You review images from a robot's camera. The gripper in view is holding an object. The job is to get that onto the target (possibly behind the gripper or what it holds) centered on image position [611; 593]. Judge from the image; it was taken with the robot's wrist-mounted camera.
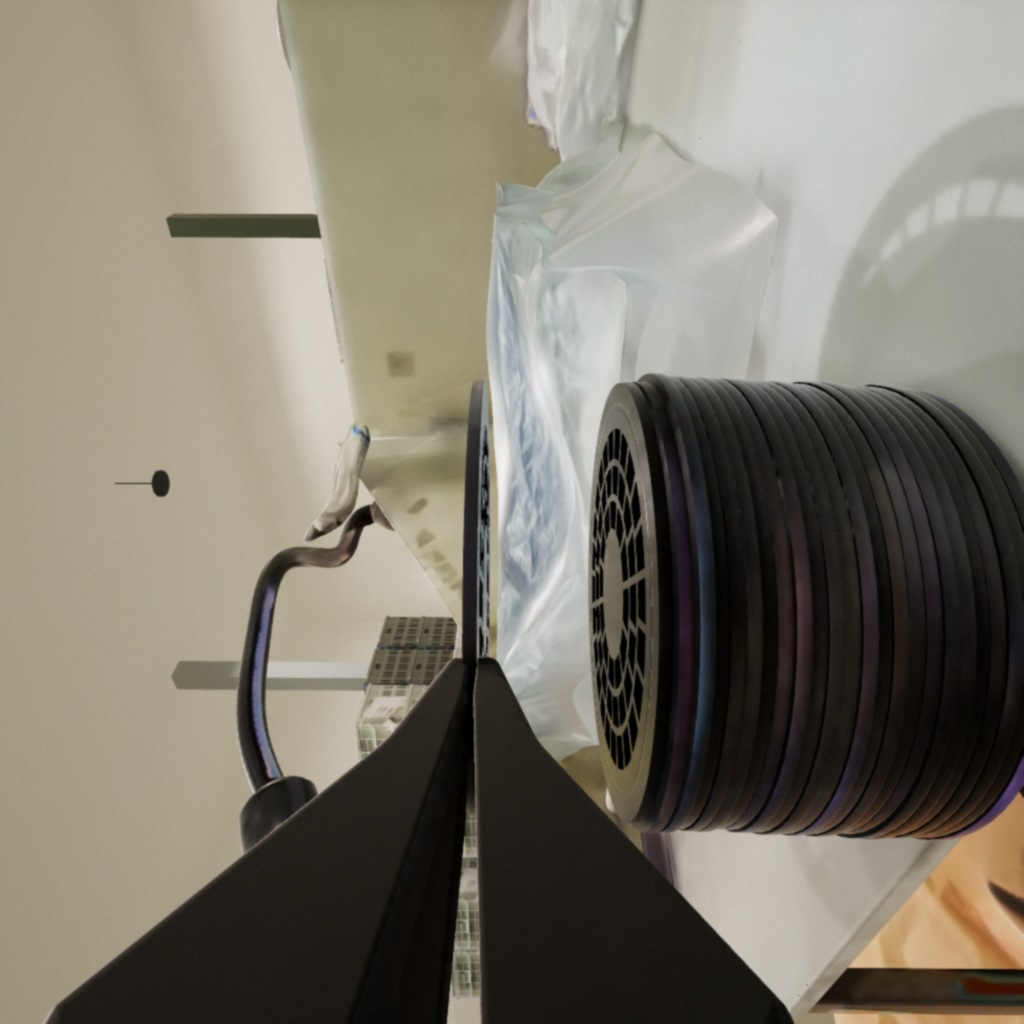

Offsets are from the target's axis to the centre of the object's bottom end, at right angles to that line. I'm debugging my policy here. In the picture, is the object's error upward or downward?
Upward
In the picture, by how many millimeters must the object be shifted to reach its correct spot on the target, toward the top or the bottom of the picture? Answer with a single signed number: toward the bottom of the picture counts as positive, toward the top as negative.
+0.9 mm
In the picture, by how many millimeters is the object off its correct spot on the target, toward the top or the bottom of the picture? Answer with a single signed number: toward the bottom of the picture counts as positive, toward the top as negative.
-0.9 mm
